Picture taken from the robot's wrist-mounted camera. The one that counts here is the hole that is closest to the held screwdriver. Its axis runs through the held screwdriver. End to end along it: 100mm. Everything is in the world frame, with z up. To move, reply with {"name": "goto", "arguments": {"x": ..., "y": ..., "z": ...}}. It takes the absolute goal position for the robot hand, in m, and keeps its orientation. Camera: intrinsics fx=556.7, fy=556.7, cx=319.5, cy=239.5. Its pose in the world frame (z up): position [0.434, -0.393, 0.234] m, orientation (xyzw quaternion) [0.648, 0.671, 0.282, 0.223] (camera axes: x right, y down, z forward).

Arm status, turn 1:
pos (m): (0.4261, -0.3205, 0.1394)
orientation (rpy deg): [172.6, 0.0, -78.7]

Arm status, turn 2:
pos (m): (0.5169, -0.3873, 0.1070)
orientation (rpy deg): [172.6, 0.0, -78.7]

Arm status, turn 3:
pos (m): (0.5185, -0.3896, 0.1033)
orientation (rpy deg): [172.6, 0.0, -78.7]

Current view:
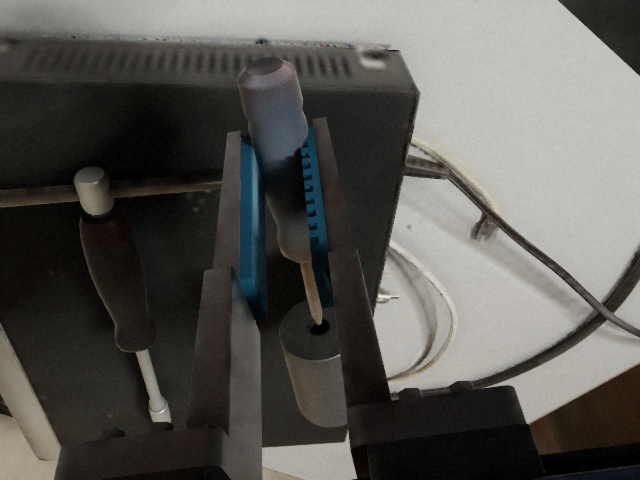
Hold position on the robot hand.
{"name": "goto", "arguments": {"x": 0.5185, "y": -0.3896, "z": 0.1033}}
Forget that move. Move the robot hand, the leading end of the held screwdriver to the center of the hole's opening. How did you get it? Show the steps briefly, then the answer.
Now at (0.5185, -0.3896, 0.1033)
Move by (0.0047, 0.0003, -0.0023)
x: 0.5185 + 0.0047 = 0.5232
y: -0.3896 + 0.0003 = -0.3893
z: 0.1033 - 0.0023 = 0.1010
So: {"name": "goto", "arguments": {"x": 0.5232, "y": -0.3893, "z": 0.1010}}
